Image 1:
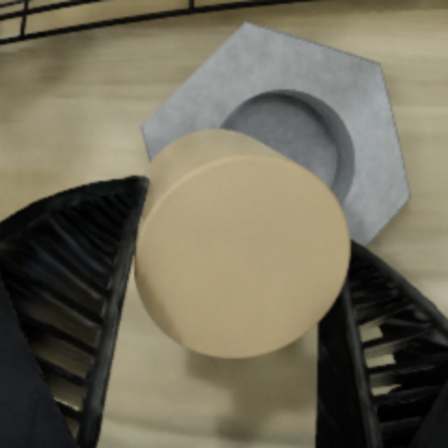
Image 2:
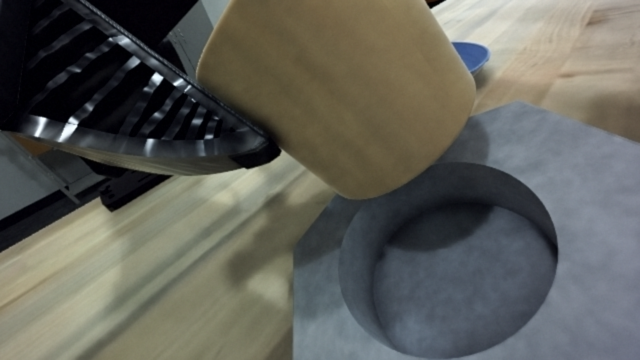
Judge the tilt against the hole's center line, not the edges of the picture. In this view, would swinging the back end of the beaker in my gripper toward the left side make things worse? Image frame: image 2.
Yes
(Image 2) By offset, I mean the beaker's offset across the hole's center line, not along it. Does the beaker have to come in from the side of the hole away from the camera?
Yes
